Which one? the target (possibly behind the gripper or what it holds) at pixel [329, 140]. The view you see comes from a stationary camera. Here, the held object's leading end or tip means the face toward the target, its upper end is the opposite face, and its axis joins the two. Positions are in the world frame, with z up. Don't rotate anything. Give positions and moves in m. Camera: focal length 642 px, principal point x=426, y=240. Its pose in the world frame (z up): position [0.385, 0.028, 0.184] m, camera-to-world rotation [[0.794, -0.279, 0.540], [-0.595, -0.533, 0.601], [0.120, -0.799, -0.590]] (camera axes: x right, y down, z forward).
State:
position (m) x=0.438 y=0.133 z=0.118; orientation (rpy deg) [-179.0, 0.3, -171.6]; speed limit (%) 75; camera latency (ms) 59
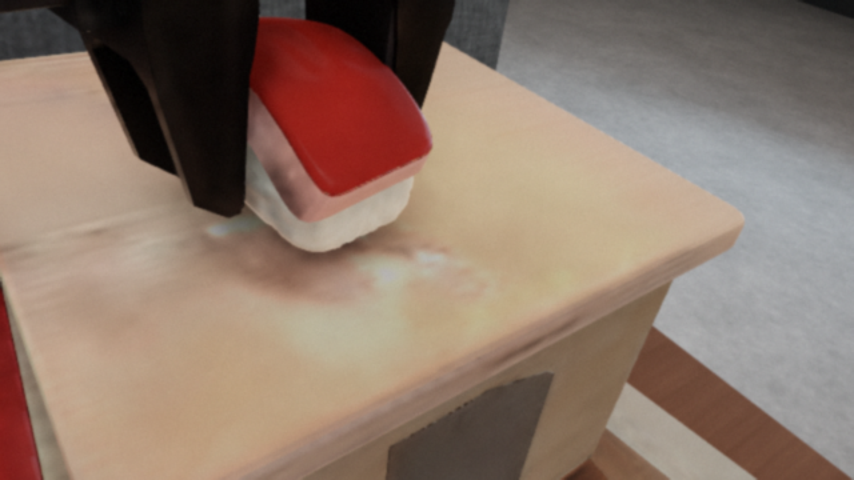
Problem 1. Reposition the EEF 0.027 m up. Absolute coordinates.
x=0.438 y=0.133 z=0.145
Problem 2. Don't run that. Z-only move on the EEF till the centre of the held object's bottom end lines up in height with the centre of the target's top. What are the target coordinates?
x=0.438 y=0.133 z=0.112
